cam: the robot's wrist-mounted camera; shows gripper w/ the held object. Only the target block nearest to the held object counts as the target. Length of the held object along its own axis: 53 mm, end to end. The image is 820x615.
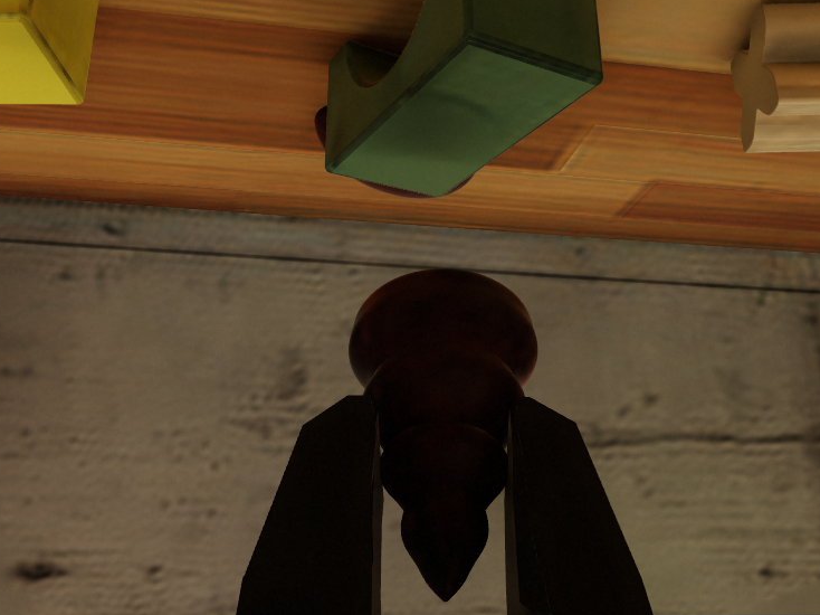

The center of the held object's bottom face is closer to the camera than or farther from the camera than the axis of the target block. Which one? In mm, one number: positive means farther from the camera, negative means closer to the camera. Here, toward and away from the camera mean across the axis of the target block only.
-0.4
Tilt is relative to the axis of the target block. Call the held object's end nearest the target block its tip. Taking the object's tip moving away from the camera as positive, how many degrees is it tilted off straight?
25°
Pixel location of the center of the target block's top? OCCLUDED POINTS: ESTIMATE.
[451, 132]
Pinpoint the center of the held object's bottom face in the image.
[442, 320]
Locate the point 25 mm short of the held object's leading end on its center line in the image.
[443, 435]
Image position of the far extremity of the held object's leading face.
[443, 371]
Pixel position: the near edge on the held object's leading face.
[441, 262]
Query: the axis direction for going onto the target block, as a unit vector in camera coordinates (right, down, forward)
[-0.01, -0.93, 0.38]
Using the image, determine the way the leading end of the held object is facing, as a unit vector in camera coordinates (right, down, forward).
[0.00, -0.68, 0.73]
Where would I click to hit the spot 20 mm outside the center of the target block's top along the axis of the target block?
[453, 225]
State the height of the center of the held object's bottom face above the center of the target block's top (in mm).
38.8
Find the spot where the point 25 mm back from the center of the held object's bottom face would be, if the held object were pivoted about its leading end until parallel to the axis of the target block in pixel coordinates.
[444, 459]
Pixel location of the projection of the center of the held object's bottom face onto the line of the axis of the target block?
[454, 320]
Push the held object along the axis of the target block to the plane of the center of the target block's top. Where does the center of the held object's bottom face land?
[440, 132]
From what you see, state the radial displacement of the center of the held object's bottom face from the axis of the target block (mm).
2.2
